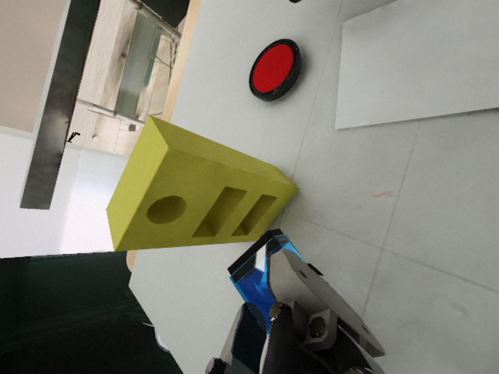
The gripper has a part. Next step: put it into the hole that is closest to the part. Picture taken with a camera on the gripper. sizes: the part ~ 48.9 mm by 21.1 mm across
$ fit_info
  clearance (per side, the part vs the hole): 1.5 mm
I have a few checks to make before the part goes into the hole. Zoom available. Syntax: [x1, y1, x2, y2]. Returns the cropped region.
[150, 150, 290, 290]
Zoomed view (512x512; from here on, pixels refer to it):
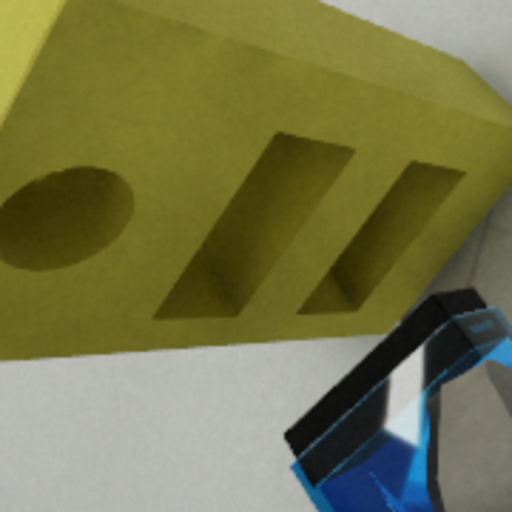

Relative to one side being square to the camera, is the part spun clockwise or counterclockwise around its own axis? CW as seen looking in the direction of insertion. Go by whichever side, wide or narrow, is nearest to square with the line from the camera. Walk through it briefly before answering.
Across its leading end, its midline runs from (306, 423) to (452, 287)
Square to the camera, that would run from (279, 427) to (467, 292)
So it's rolled about 32° counterclockwise
=> counterclockwise

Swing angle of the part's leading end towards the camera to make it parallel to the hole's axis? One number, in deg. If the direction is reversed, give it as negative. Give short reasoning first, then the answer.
Leading end at (375, 358)
10 mm back along its center line: (403, 401)
If it were straight, that would be at (402, 398)
The difference has a component of 2.9 px farther from the camera
At about 1.69 px/mm, that's 2.9 / 1.69 = 1.7 mm
Its rear end leans asin(1.7 / 10) = 10° that way, so its leading end points closer to the camera
=> -10

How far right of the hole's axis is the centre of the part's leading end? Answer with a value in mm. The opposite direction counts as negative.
6.6

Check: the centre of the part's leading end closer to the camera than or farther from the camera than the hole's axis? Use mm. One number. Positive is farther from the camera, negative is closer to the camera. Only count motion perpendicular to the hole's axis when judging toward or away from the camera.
13.4

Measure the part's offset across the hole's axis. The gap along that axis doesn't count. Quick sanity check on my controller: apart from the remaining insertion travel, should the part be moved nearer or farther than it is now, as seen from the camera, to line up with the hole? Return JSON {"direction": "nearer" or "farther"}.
{"direction": "nearer"}

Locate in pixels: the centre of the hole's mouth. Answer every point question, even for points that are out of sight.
(255, 234)

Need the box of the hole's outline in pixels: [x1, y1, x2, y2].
[150, 131, 358, 320]

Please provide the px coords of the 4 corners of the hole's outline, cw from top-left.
(276, 131), (358, 148), (237, 316), (150, 320)

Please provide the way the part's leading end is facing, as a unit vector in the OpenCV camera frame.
[-0.55, -0.72, 0.43]

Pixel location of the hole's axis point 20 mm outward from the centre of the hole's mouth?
(299, 304)

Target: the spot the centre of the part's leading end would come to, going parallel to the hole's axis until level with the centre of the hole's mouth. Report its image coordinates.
(298, 244)

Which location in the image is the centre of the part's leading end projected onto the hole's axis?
(332, 355)
